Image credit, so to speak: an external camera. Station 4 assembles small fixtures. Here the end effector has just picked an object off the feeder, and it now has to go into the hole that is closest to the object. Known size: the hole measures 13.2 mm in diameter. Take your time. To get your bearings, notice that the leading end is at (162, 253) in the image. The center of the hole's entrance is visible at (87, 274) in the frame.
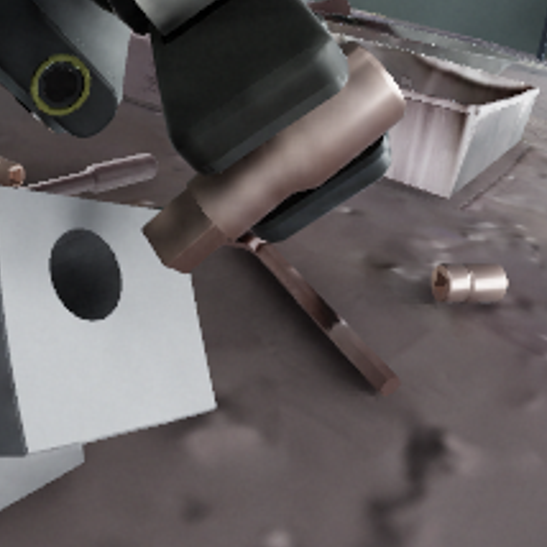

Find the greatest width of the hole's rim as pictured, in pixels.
96

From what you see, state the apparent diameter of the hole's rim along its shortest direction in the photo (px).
70

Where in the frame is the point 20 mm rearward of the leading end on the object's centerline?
(287, 147)

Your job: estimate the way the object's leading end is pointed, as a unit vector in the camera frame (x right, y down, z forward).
[-0.77, 0.63, -0.03]

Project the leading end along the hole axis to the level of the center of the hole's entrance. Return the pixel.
(88, 279)

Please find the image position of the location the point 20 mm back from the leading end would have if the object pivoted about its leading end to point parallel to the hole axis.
(298, 204)

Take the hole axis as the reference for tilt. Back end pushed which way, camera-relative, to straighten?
Toward the camera.

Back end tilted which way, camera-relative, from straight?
Away from the camera.

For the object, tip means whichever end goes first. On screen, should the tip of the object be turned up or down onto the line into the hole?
up

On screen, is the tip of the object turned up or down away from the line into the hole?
down
